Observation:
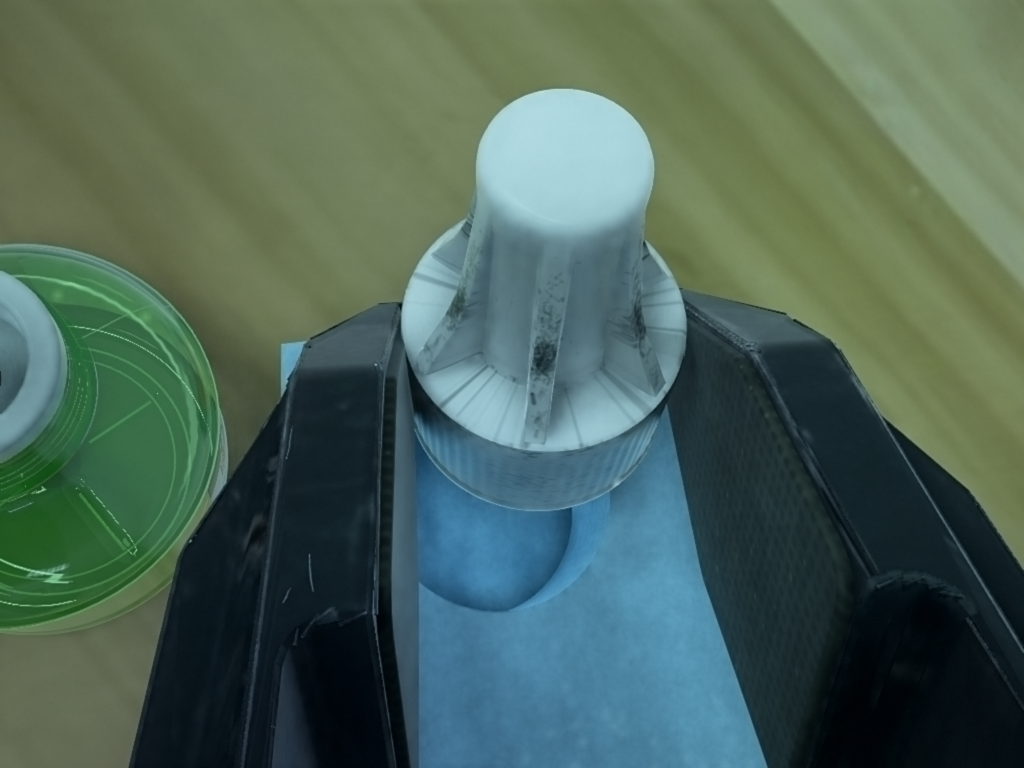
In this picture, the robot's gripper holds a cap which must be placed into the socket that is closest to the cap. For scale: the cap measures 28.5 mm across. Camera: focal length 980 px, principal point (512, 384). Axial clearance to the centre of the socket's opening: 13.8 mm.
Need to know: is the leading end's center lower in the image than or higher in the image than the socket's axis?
higher

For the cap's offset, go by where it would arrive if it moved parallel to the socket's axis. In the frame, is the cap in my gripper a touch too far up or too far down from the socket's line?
up

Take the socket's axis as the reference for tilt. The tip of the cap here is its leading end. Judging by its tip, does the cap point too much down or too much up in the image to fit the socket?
down

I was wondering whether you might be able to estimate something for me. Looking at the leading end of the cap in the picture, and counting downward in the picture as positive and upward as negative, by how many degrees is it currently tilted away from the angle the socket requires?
+9°

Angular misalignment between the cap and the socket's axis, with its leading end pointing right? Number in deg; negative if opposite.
11

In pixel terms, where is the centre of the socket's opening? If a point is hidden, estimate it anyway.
(496, 489)

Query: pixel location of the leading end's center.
(535, 390)

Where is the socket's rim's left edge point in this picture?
(376, 484)

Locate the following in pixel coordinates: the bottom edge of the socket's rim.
(495, 611)

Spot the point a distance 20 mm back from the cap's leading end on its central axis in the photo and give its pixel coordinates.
(546, 303)

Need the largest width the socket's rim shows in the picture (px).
239

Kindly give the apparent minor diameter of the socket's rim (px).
229

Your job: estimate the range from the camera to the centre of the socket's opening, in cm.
12.1 cm

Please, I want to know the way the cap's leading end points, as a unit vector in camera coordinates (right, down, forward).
[-0.03, 0.41, 0.91]

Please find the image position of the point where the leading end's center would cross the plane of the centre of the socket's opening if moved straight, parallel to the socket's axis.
(508, 418)

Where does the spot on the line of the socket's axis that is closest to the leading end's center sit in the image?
(522, 468)
